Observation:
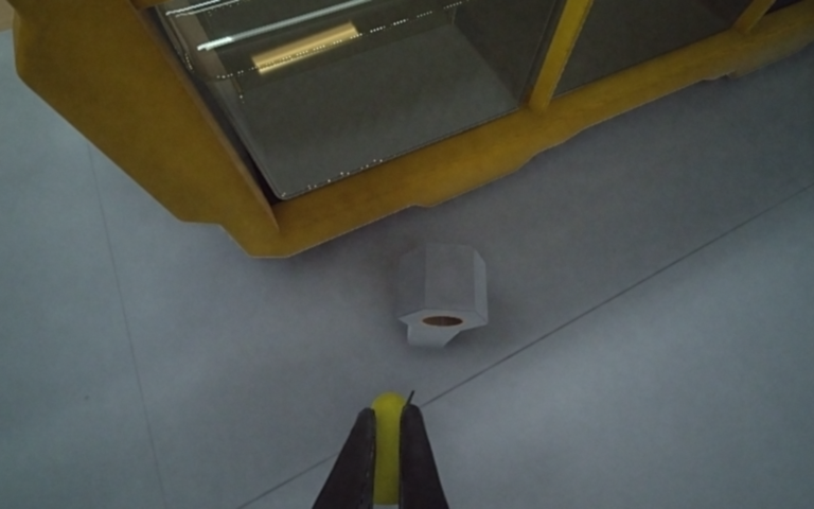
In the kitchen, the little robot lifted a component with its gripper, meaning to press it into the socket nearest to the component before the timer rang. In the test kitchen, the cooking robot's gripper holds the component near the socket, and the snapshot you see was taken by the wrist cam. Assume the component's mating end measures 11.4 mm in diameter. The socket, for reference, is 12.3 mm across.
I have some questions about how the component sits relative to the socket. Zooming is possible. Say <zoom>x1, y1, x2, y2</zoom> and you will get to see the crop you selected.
<zoom>250, 159, 600, 509</zoom>
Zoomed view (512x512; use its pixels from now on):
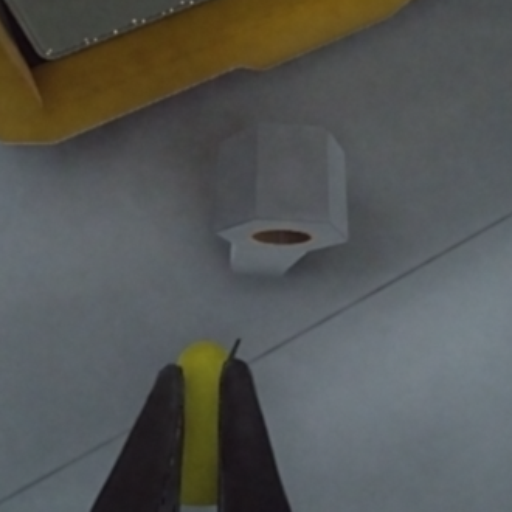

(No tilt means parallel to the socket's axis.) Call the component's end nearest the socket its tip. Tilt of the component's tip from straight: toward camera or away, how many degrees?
Toward, 7°

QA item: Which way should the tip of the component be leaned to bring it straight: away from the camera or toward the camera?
The tip should be leaned 7° away from the camera.

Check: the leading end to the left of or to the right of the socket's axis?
Left

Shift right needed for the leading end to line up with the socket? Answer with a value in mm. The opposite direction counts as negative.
+14

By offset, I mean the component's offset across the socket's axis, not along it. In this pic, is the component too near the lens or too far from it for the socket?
Too near

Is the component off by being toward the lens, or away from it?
Toward the lens, 4 mm.

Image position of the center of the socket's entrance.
(281, 237)

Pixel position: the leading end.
(206, 341)

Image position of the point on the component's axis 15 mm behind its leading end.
(202, 431)

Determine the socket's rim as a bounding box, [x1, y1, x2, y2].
[251, 229, 311, 244]

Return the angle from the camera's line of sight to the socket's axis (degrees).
76

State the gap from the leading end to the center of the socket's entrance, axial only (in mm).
21

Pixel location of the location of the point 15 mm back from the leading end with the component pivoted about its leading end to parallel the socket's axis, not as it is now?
(201, 433)

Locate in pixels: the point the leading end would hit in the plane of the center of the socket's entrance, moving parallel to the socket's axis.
(212, 230)
